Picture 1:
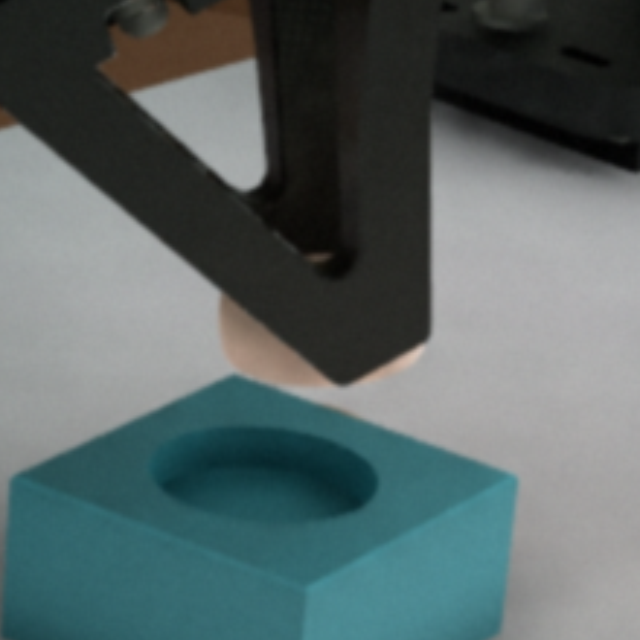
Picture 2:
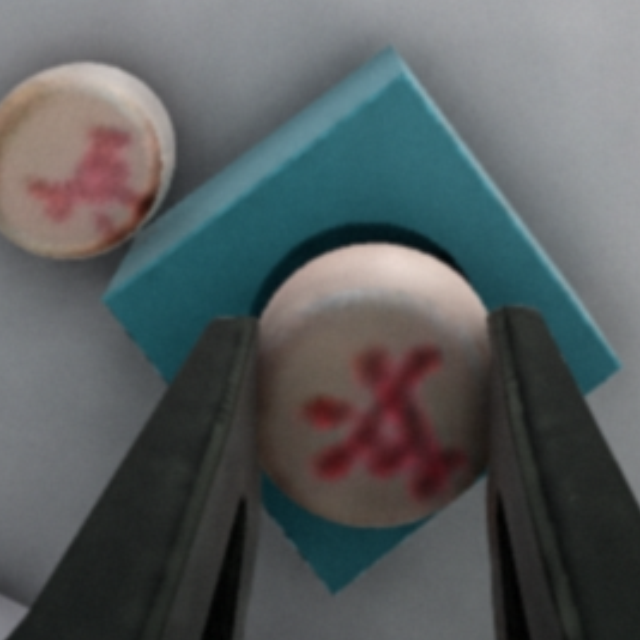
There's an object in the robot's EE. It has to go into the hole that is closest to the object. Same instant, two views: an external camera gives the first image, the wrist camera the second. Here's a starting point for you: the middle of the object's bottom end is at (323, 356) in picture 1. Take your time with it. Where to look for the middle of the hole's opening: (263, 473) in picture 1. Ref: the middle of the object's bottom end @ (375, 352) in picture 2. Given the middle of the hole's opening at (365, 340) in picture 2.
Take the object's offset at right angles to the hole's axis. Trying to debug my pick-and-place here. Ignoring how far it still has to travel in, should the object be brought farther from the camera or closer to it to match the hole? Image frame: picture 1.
Closer

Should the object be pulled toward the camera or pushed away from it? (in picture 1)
pulled

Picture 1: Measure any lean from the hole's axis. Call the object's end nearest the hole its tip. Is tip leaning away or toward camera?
toward

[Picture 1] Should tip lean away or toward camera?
away

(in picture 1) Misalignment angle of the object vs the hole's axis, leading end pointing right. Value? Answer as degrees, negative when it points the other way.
6

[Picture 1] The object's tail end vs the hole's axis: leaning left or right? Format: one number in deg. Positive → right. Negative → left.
-6
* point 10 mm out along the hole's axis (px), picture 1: (269, 403)
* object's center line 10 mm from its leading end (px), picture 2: (373, 413)
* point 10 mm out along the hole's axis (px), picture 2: (368, 382)
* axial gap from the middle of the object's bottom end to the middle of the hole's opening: 16.5 mm
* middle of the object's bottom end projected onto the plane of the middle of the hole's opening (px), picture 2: (368, 288)
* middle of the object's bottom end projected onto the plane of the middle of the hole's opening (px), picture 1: (312, 472)

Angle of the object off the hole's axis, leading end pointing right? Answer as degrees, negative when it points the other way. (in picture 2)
5

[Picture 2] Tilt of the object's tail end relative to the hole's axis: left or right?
left
